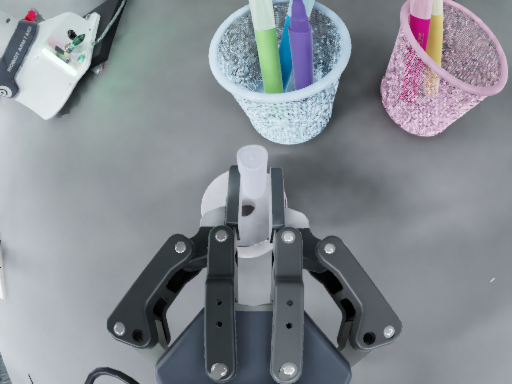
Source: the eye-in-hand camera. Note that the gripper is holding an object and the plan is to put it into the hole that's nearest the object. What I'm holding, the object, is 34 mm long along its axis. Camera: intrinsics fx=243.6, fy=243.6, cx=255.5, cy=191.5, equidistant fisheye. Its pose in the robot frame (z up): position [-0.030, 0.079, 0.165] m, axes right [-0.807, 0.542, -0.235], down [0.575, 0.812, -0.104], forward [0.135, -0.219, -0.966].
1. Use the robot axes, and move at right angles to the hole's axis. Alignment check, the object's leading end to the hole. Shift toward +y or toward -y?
-y
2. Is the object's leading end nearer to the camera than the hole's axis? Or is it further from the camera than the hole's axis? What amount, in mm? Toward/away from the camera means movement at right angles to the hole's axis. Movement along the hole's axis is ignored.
further, 1 mm
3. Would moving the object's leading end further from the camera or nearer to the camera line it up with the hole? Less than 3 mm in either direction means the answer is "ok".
ok
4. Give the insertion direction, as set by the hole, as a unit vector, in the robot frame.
[0.35, 0.19, -0.92]
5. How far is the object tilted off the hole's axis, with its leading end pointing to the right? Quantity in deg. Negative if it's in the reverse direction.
-2
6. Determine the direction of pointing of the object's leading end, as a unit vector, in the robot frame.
[0.37, 0.16, -0.92]
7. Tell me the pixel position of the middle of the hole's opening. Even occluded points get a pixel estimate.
(243, 204)
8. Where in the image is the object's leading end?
(253, 187)
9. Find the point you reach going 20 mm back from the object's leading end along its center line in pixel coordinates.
(252, 170)
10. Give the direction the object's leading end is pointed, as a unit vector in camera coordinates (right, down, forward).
[0.01, 0.43, 0.90]
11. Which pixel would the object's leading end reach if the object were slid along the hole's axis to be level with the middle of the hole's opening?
(254, 201)
